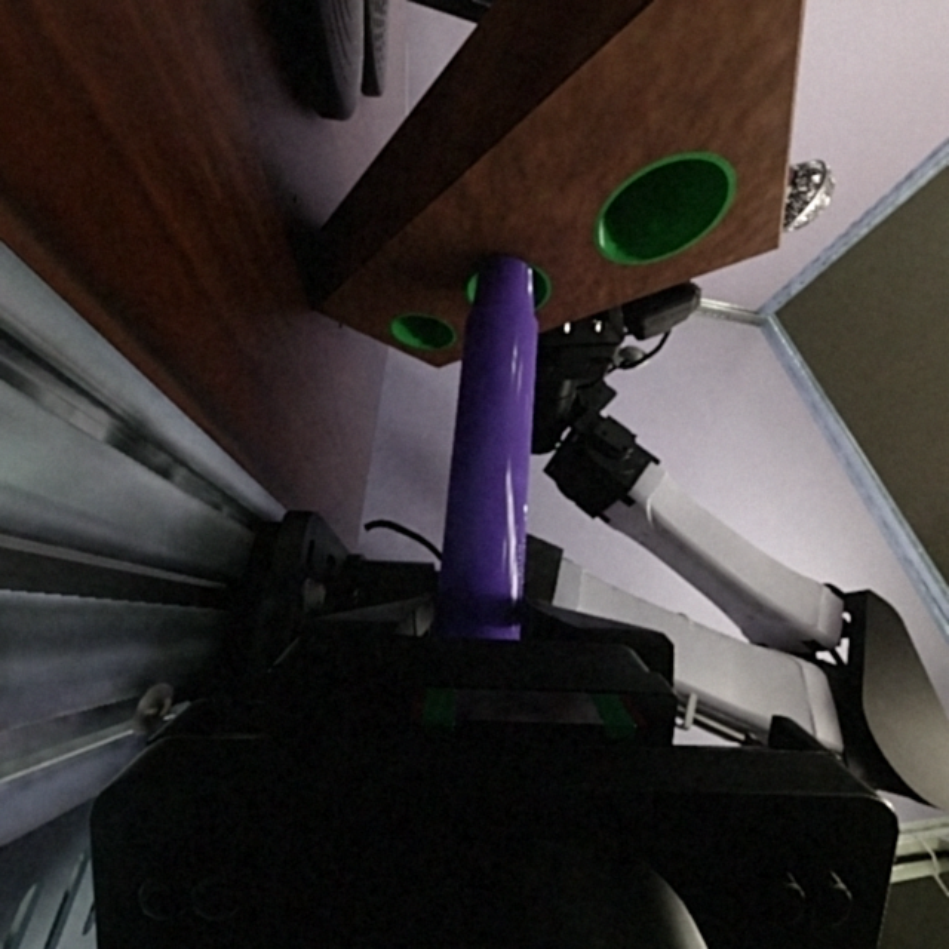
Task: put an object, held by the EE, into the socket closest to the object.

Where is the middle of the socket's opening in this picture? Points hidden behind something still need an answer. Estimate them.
[507, 292]

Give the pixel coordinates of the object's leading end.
[505, 276]

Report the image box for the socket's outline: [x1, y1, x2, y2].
[468, 263, 547, 315]

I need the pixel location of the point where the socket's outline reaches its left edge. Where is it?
[468, 291]

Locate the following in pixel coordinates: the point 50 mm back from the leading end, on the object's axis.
[496, 386]

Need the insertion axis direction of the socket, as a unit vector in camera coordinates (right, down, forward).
[0.06, -0.99, 0.08]

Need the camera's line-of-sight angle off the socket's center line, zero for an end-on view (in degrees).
55 deg

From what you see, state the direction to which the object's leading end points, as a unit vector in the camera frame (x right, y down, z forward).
[0.08, -0.99, 0.07]

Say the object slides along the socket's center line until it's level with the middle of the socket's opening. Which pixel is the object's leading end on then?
[505, 274]

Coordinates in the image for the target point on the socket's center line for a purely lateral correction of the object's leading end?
[507, 294]

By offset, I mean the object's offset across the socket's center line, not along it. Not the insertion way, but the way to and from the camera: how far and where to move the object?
12 mm farther from the camera

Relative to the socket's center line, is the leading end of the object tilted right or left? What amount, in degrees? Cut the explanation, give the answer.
right, 1 deg

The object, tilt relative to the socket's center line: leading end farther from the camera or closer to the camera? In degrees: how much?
0 deg

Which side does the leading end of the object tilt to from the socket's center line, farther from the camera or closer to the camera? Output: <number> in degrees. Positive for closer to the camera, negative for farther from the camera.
0
